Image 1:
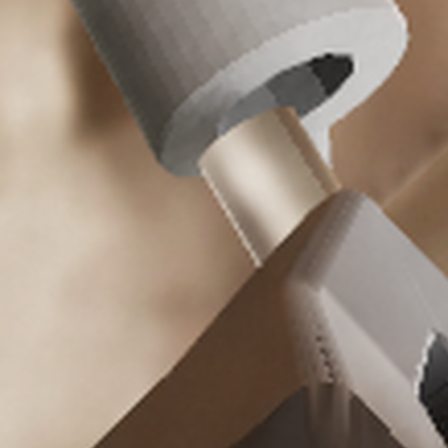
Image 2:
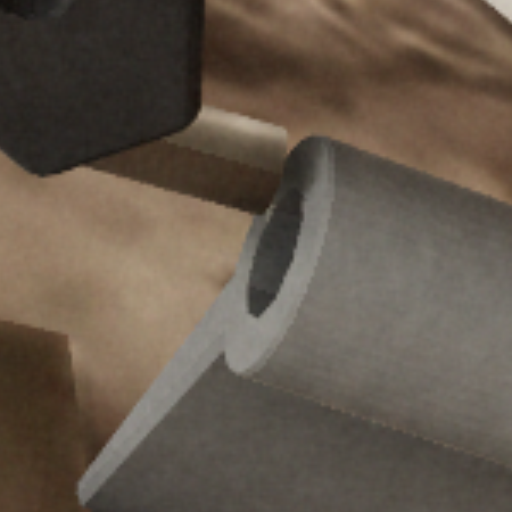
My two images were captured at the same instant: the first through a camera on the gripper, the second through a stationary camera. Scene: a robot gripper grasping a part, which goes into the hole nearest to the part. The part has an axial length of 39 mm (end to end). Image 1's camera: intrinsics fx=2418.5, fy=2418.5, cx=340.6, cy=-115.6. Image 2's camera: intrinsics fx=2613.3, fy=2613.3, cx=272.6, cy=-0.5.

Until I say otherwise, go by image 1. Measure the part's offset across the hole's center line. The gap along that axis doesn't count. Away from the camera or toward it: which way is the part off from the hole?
toward
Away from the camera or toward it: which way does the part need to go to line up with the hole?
away
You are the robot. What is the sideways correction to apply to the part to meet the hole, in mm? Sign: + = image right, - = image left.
+3.9 mm
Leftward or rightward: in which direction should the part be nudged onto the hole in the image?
Rightward
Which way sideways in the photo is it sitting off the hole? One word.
left
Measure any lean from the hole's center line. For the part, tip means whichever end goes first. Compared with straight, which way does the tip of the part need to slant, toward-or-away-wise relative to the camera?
Away from the camera
